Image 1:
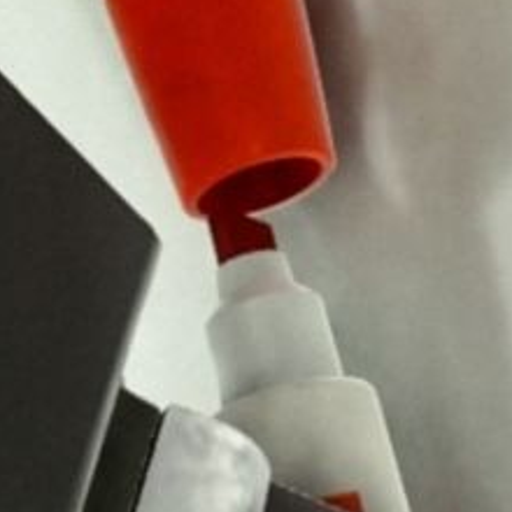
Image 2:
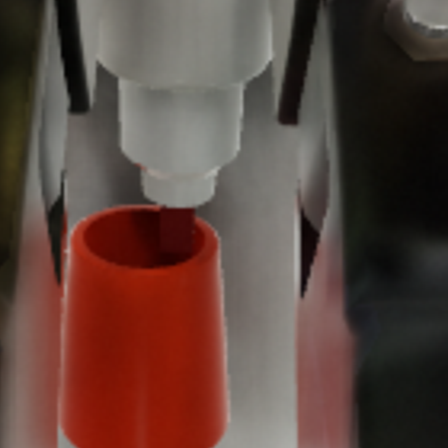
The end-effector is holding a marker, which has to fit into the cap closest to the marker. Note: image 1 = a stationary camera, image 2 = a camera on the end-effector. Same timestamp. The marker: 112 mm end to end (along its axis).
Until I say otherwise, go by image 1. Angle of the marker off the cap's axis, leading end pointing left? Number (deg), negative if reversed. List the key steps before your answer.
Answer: Leading end at (227, 211)
20 mm back along its center line: (276, 407)
If it were straight, that would be at (283, 406)
The difference has a component of 7.1 px left
At about 10.96 px/mm, that's 7.1 / 10.96 = 0.6 mm
Its back end leans asin(0.6 / 20) = 2° that way, so its leading end points right
Final answer: -2

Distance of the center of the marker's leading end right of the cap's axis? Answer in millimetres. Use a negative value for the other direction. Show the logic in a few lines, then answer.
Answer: Leading end at (227, 211), cap at (259, 187)
Gap along the axis ≈ 0.6 mm
Pushed straight in, it lands at (225, 205)
Its miss has a component of 36.9 px left
Scale that way ≈ 10.81 px/mm
Offset = 36.9 / 10.81 = 3.4 mm
Final answer: -3.4

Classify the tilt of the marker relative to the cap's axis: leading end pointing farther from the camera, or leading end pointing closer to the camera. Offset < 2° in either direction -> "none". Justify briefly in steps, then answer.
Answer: If it were straight, the marker would be seen about 70° from end-on
It's seen about 69° from end-on
Its back end leans 70 - 69 = 1° closer to the camera, so its leading end points farther from the camera
Final answer: none

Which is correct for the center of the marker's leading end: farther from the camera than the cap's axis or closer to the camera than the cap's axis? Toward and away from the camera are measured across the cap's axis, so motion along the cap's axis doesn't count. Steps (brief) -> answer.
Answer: Image 1: leading end at (227, 211), cap at (259, 187)
Image 2: leading end at (176, 243), cap at (144, 237)
Let g be the gap along the axis, d the offset away from image 1's camera, and s the offset to the right in image 1
s ≈ -3.4 mm
In image 1 it looks 1.2 mm out along the axis: 0.94 g + 0.35 d = 1.2
In image 2 it looks 3.1 mm across the axis (right is positive): 0.88 d - 0.48 s = 3.1
Solving: g = 0.7 mm, d = 1.7 mm
Final answer: Farther

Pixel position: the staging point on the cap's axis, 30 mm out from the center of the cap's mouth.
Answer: (347, 487)

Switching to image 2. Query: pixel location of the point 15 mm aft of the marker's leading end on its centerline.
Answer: (180, 109)

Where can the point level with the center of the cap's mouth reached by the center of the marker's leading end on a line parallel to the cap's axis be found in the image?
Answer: (176, 249)

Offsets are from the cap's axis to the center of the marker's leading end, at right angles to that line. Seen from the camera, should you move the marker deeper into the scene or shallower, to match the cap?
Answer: Deeper
